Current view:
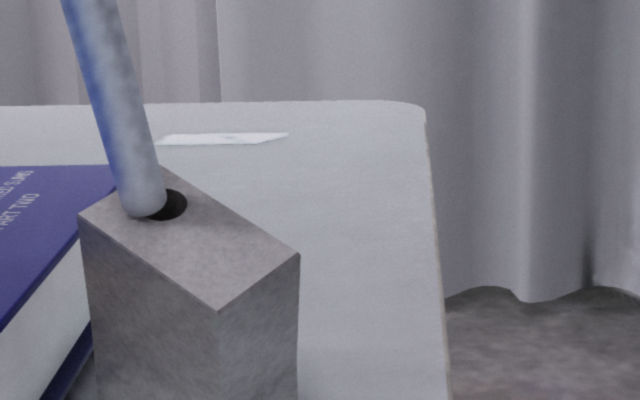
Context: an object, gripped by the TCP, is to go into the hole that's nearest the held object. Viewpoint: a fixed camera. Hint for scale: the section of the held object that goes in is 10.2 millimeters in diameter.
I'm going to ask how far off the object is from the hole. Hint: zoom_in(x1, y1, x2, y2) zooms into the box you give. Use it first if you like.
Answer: zoom_in(40, 60, 240, 260)
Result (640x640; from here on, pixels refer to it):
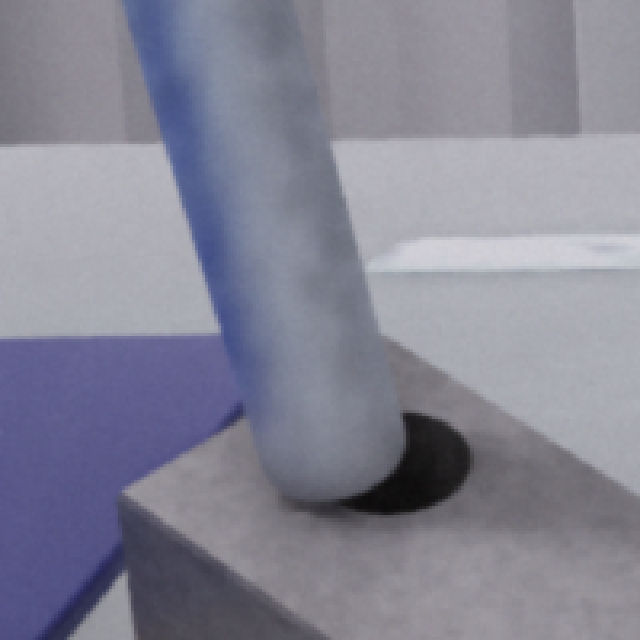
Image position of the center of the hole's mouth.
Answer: [391, 462]
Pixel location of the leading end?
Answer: [336, 458]
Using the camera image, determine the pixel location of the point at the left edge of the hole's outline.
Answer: [311, 468]
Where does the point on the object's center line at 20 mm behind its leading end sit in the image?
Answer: [272, 232]
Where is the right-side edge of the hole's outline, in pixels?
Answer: [472, 456]
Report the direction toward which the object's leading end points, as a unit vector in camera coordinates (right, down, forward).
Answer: [0.11, 0.74, 0.66]
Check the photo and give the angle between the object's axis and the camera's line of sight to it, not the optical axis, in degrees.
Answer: 50.5°
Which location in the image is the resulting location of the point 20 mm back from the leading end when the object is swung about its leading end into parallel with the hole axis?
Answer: [317, 227]
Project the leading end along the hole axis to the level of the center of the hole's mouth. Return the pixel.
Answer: [337, 470]
